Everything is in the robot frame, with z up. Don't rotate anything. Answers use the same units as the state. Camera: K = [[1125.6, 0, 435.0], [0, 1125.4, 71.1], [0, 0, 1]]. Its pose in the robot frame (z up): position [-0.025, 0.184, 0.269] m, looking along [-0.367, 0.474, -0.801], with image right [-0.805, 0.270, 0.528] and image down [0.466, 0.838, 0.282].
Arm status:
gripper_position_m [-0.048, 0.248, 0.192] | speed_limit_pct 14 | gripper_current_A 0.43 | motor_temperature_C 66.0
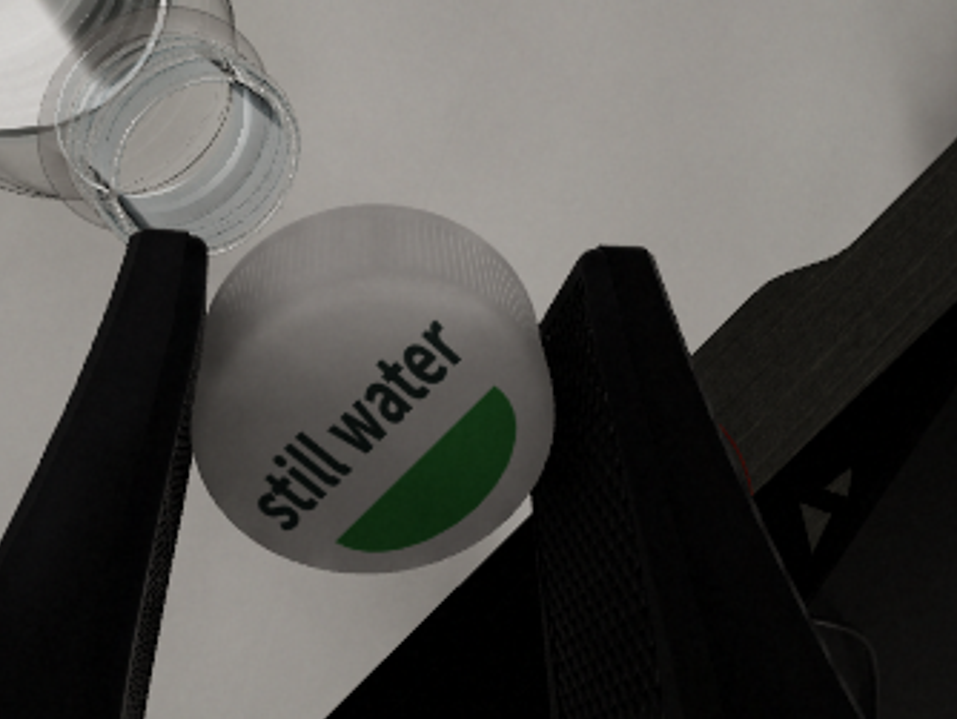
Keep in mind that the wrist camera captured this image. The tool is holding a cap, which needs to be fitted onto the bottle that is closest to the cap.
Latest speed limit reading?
14%
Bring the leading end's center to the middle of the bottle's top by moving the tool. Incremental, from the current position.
[-0.001, -0.002, -0.042]
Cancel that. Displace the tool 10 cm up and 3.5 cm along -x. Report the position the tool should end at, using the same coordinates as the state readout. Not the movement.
[-0.083, 0.248, 0.292]
